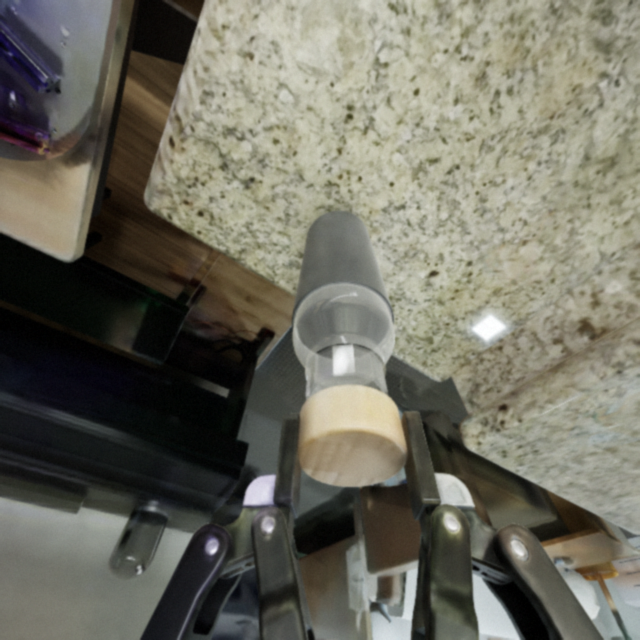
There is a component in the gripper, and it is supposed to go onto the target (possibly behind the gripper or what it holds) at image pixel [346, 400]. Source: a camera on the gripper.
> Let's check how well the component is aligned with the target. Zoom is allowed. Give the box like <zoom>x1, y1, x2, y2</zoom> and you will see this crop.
<zoom>270, 290, 440, 460</zoom>
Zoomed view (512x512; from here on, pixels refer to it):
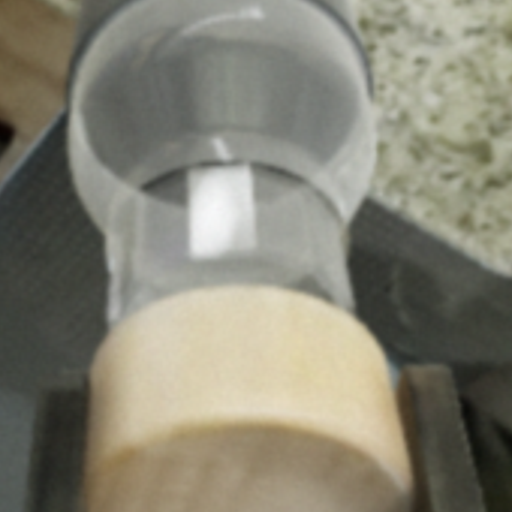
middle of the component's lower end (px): (236, 382)
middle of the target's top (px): (231, 333)
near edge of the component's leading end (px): (231, 281)
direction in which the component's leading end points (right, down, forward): [0.02, -0.58, 0.81]
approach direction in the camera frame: [0.03, -0.59, 0.81]
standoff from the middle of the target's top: 8.1 mm
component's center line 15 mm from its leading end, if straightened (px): (241, 466)
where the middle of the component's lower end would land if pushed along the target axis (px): (234, 342)
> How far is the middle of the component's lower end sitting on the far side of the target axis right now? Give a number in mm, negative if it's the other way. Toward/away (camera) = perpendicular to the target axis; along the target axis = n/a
+2.6
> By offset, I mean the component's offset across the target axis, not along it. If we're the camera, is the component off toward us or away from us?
away from us
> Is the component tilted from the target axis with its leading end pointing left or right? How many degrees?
0.3° left
